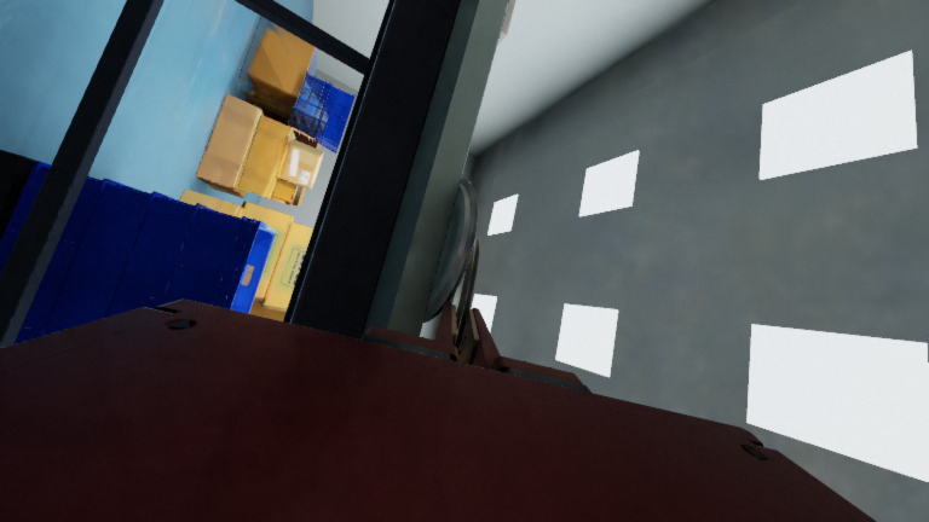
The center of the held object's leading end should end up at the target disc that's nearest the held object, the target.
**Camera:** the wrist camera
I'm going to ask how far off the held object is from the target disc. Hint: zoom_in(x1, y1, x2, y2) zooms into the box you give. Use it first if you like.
zoom_in(300, 42, 780, 522)
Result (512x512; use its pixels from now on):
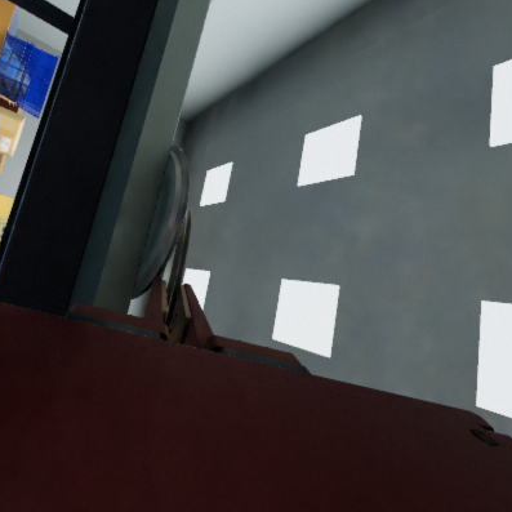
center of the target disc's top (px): (145, 220)
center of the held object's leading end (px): (161, 280)
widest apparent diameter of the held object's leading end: 145 px
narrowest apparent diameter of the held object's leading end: 12 px
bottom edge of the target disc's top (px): (122, 298)
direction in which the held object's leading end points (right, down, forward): [-0.96, -0.25, -0.09]
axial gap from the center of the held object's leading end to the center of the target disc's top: 19.7 mm
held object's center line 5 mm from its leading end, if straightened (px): (168, 281)
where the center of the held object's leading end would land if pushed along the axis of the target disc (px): (132, 273)
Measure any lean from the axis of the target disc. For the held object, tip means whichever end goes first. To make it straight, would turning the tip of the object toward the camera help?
Yes
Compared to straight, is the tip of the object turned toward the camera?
No
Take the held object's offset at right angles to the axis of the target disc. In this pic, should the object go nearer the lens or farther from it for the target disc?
Farther
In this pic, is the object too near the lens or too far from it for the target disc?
Too near
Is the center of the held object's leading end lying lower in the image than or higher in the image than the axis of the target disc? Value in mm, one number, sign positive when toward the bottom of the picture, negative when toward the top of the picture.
31.7
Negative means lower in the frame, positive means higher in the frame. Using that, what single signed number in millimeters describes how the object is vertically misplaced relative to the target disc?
-31.7 mm
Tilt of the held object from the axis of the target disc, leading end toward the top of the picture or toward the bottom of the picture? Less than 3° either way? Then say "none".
none
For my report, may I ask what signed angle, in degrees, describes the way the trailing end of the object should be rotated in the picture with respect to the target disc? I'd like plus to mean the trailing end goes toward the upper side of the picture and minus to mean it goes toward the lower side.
-2°
